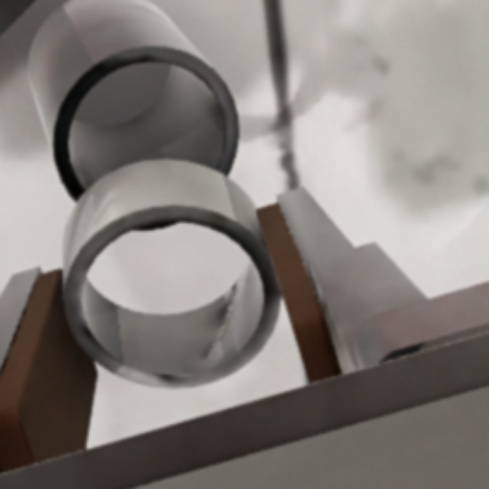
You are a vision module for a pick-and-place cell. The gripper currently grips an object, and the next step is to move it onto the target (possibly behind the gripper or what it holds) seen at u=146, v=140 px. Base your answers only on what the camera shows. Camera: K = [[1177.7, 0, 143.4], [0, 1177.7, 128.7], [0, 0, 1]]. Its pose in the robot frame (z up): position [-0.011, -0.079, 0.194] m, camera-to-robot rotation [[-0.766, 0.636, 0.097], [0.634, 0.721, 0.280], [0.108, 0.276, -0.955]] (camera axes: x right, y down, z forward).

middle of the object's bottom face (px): (164, 244)
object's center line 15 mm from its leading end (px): (172, 299)
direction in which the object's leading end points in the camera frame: [-0.05, -0.35, 0.94]
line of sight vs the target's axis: 18°
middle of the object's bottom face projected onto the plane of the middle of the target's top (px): (160, 231)
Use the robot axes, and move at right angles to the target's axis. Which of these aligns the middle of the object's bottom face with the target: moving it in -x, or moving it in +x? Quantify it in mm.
-x, 6.8 mm
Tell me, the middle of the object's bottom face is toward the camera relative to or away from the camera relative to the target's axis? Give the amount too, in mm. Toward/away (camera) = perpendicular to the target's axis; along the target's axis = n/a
away, 12.8 mm
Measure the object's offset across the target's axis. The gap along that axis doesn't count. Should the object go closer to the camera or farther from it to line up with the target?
Closer
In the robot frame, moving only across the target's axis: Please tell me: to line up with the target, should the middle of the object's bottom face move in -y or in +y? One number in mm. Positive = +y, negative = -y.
-11.1
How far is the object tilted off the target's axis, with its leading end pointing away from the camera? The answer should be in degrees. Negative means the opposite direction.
-3
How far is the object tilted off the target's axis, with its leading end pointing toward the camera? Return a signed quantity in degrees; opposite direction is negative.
3
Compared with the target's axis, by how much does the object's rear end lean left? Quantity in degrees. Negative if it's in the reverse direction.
4
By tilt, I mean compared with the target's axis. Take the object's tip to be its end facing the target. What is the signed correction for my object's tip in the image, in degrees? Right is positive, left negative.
-4°
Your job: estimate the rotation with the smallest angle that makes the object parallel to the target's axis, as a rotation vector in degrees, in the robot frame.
[1, -5, 0]
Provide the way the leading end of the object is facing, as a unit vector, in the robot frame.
[-0.09, -0.02, -1.00]
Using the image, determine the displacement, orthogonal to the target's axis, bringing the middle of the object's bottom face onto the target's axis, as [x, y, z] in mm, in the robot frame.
[-6.8, -11.1, 0.0]
